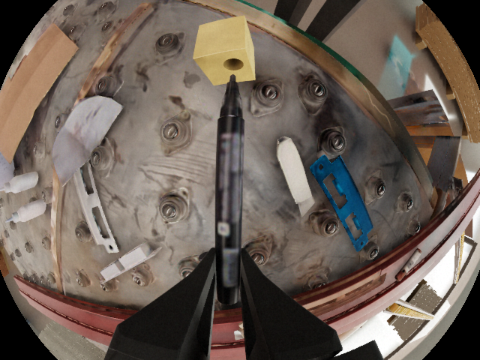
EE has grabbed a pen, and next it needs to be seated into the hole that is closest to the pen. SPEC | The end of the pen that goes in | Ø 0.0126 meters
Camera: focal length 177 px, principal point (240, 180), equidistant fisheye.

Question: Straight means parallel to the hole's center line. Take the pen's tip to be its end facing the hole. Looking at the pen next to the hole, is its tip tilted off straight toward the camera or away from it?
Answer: Its tip is tilted off toward the camera.
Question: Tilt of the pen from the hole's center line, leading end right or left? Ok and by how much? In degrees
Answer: right, 1 degree
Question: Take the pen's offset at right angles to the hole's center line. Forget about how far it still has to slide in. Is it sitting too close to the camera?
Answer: Yes
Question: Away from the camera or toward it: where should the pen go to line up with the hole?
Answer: Away from it
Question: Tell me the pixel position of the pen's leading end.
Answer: (232, 74)
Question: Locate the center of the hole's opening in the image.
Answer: (233, 64)
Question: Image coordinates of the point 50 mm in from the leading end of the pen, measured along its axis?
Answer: (229, 155)
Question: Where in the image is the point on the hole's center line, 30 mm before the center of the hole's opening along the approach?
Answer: (232, 102)
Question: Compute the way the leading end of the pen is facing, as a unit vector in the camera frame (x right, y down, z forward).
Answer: [0.02, -1.00, -0.02]
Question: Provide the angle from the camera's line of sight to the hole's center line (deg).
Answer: 51 degrees
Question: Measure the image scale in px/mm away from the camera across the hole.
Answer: 0.9
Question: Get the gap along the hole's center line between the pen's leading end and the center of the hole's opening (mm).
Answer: 14.2 mm
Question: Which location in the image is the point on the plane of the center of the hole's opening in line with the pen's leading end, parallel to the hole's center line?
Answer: (233, 58)
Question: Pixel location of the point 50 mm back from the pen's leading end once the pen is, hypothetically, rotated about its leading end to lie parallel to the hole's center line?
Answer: (231, 154)
